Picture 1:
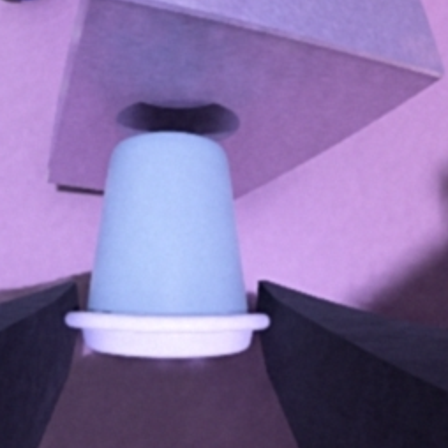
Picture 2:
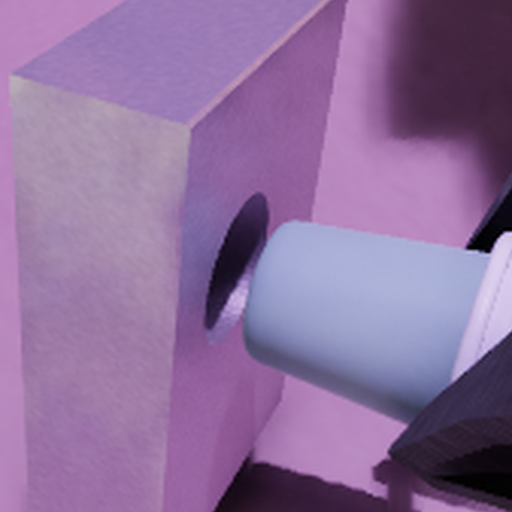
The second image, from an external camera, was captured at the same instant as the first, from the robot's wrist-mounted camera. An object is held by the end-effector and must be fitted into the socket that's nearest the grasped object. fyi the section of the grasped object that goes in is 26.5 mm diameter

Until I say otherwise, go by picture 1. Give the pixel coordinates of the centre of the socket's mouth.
(177, 125)

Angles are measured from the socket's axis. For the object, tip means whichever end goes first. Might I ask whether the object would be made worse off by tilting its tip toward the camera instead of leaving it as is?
No

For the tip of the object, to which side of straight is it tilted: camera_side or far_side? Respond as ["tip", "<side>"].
["tip", "far_side"]

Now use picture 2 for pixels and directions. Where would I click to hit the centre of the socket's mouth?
(237, 269)

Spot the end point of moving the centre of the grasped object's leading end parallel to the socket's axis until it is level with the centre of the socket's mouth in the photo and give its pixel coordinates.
(234, 277)

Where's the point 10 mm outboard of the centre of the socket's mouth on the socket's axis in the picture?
(291, 286)

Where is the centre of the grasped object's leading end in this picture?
(267, 288)

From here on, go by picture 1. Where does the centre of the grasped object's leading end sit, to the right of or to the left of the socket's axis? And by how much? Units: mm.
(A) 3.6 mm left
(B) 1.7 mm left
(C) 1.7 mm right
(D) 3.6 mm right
B

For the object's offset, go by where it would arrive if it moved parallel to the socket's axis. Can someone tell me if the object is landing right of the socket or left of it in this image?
It's landing left of it.

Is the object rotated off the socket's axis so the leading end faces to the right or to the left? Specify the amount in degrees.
0.8 degrees left

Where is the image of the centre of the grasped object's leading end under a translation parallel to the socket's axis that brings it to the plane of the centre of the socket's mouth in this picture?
(169, 126)

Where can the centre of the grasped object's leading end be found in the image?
(169, 152)

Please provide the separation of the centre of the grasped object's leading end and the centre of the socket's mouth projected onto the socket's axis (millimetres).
6.3
